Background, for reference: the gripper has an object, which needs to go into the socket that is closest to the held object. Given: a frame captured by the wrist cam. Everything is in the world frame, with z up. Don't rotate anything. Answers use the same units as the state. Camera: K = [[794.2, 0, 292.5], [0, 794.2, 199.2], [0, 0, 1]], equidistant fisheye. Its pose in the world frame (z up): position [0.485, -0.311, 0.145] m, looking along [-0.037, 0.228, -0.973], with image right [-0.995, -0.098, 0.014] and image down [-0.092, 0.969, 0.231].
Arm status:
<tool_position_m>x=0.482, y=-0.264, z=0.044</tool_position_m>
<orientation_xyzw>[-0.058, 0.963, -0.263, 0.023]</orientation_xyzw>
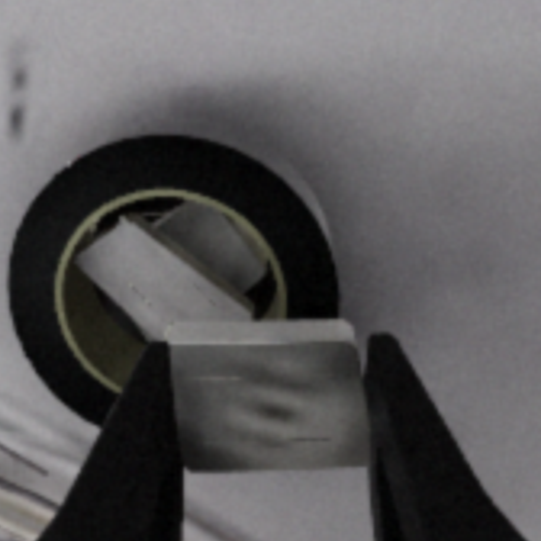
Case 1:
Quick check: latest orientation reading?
[-0.058, 0.963, -0.263, 0.023]
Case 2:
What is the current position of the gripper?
x=0.482, y=-0.264, z=0.044
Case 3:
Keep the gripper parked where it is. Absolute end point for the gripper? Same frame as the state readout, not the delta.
x=0.482, y=-0.264, z=0.044
